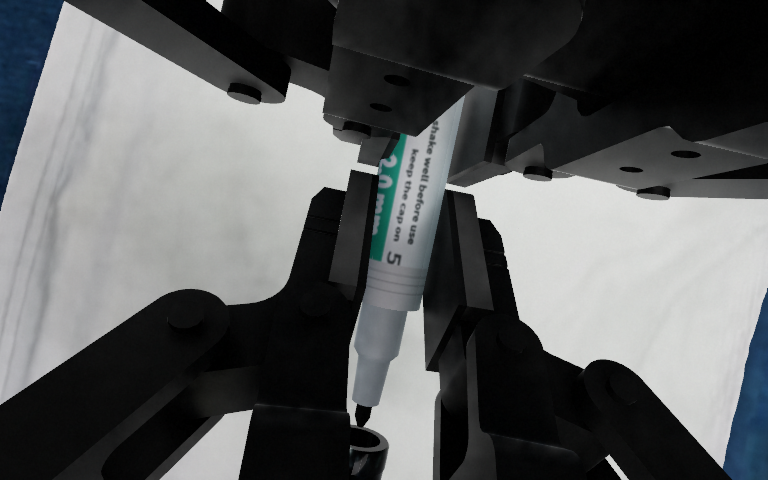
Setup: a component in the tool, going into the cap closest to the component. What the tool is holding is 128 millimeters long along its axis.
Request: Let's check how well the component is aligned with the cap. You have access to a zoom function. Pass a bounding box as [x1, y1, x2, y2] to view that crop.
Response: [290, 290, 480, 480]
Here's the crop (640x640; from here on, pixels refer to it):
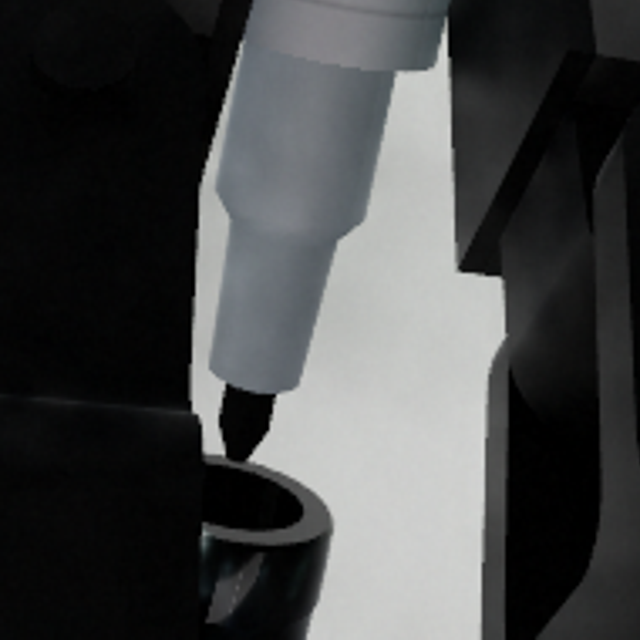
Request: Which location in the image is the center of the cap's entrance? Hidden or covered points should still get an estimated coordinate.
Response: x=227, y=495
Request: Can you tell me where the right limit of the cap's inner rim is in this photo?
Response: x=304, y=512
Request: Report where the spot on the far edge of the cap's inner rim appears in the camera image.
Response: x=233, y=467
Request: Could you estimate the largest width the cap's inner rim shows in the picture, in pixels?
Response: 157
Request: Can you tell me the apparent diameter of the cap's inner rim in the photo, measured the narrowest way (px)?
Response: 60
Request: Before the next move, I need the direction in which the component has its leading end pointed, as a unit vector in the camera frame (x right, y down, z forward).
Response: [-0.20, 0.98, 0.07]
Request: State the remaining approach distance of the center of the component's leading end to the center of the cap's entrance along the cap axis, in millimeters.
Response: 3 mm
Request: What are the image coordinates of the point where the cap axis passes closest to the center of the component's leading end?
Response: x=236, y=450
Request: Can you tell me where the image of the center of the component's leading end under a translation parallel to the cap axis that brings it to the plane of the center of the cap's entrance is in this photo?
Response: x=226, y=504
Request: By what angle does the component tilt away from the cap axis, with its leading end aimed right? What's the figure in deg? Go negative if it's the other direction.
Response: 0
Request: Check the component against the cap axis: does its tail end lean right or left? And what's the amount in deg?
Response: 0°
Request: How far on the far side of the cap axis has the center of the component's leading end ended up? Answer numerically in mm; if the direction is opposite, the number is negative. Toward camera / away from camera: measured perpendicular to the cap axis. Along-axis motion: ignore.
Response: -2
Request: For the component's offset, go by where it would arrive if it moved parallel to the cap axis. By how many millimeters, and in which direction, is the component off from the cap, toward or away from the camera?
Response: 2 mm toward the camera
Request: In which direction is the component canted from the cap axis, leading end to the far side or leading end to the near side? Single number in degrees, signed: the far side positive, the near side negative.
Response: +6
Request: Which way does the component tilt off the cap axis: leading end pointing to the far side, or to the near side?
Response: far side
